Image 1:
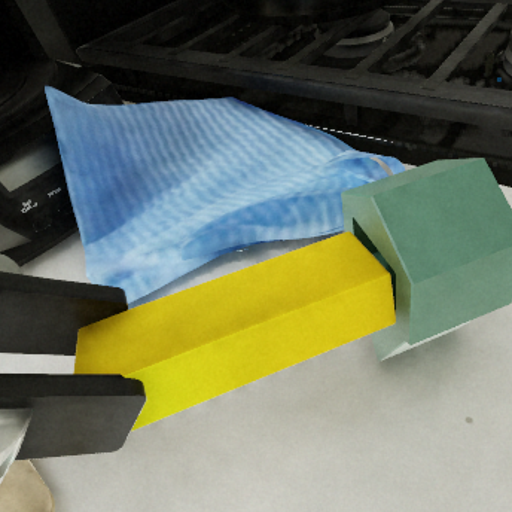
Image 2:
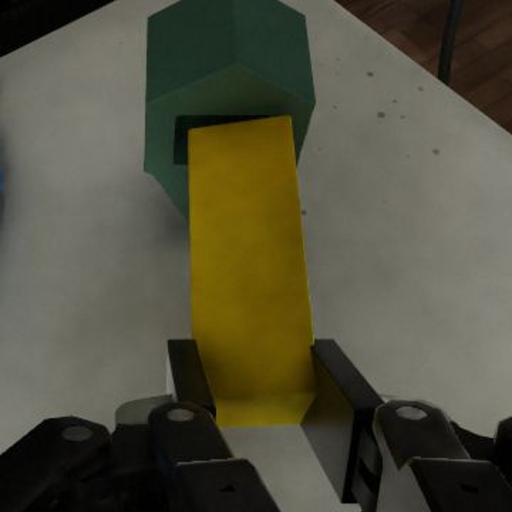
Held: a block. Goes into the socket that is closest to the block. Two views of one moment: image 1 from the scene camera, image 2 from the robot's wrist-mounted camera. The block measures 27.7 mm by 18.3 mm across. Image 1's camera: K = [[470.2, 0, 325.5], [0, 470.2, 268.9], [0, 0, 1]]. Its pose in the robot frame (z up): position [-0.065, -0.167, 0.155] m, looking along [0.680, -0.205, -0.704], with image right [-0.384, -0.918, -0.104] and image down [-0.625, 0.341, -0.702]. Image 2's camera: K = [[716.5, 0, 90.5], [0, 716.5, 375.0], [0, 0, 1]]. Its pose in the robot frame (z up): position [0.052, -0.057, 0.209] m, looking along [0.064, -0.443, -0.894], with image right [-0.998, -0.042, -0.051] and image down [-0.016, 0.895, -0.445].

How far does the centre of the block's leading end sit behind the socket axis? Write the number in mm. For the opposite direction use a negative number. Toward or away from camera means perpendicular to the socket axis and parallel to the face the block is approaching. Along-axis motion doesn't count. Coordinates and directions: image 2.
0
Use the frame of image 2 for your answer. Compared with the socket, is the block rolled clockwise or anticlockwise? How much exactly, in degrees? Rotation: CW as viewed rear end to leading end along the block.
10.8° anticlockwise
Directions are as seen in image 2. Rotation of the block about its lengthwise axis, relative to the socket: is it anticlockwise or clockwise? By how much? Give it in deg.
10.8° anticlockwise
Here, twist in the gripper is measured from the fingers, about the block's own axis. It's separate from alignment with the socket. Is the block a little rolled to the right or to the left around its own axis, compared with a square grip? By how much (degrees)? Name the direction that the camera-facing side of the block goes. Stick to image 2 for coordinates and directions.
11.5° left
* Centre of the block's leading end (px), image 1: [372, 274]
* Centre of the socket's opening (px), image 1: [373, 265]
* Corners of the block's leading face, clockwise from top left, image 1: [350, 229], [391, 272], [397, 324], [358, 276]
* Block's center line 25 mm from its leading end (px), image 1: [294, 304]
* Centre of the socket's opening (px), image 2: [224, 141]
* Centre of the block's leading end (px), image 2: [240, 144]
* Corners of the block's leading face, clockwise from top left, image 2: [187, 127], [290, 112], [290, 160], [194, 172]
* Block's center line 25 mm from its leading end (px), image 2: [244, 214]
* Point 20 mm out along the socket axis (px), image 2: [226, 195]
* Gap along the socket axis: 2 mm
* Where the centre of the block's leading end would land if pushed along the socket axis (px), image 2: [239, 138]
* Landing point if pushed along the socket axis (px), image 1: [379, 272]
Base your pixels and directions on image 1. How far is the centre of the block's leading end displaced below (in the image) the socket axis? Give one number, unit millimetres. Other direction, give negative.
2
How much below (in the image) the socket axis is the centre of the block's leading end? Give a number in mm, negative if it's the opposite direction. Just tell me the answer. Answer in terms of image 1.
2
